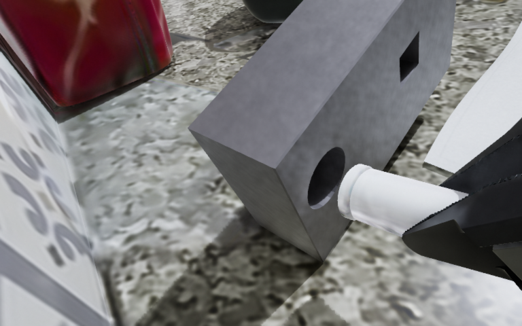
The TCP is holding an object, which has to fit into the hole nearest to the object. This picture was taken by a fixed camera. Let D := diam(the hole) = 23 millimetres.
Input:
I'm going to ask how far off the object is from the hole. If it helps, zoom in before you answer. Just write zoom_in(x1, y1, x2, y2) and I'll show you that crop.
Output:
zoom_in(270, 100, 450, 280)
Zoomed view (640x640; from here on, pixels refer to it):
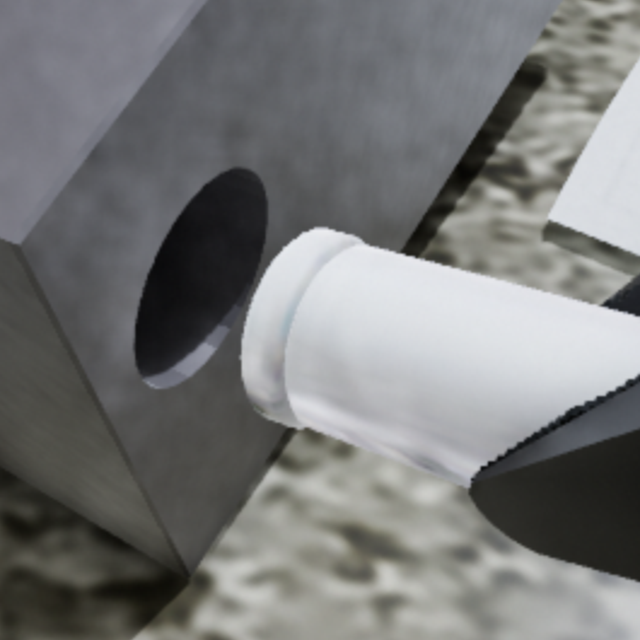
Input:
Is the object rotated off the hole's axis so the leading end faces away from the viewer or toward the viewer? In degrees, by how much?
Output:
away, 7.8°
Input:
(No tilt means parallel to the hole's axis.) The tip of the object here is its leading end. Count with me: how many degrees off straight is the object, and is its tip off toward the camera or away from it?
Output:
7.8 degrees, away from the camera.
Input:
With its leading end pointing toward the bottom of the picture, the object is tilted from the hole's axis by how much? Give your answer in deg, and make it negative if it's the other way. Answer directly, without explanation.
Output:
5.6
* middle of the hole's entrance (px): (204, 279)
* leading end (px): (294, 322)
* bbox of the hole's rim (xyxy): [134, 167, 267, 387]
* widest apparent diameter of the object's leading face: 196 px
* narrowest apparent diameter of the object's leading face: 94 px
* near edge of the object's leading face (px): (247, 303)
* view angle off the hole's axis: 65.7°
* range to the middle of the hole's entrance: 12.8 cm
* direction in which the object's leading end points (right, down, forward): [-0.70, -0.23, 0.67]
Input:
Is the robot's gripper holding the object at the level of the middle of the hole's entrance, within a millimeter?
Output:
no
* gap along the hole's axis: 10 mm
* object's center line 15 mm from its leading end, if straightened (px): (448, 391)
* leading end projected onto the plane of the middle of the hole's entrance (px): (204, 282)
